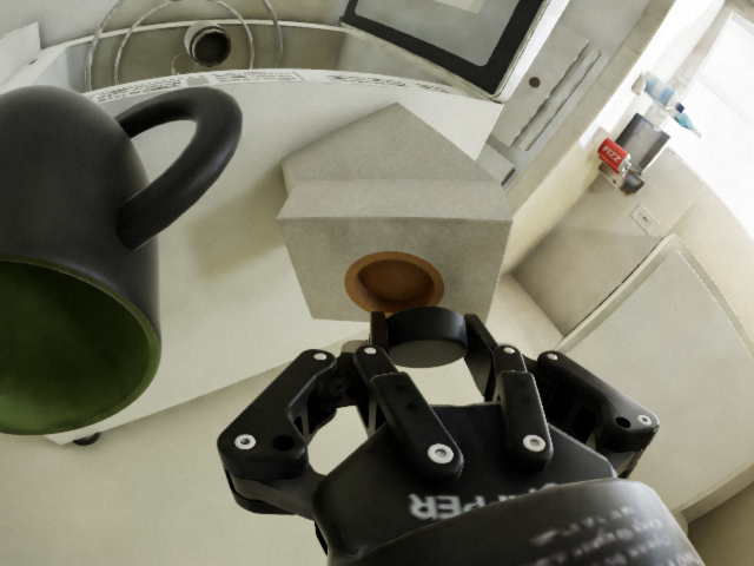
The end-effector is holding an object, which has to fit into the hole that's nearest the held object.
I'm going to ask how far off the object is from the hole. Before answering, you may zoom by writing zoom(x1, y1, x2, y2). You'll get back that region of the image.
zoom(330, 180, 550, 400)
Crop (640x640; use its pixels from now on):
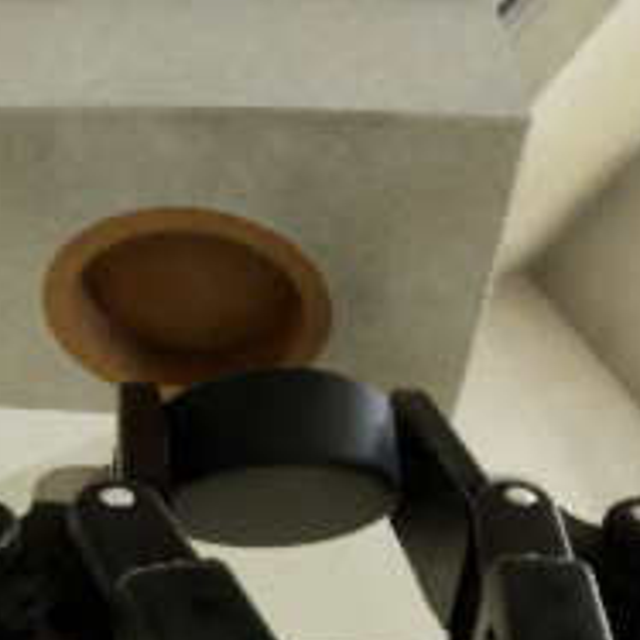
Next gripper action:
Tilt the object's back end 6 degrees left and 10 degrees closer to the camera, pivoting on its leading end. Shift the object 16.9 mm left and 6.4 mm closer to the camera. Then guide it straight in.
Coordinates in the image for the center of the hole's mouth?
(186, 316)
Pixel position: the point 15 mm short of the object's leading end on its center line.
(275, 500)
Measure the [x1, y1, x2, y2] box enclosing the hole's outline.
[69, 229, 304, 388]
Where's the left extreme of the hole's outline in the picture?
(69, 308)
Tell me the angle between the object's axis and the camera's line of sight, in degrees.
64 degrees
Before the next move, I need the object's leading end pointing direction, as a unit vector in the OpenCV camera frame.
[0.02, -0.84, 0.55]
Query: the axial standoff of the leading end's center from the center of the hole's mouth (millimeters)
17.7 mm
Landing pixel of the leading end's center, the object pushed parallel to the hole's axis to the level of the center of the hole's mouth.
(274, 345)
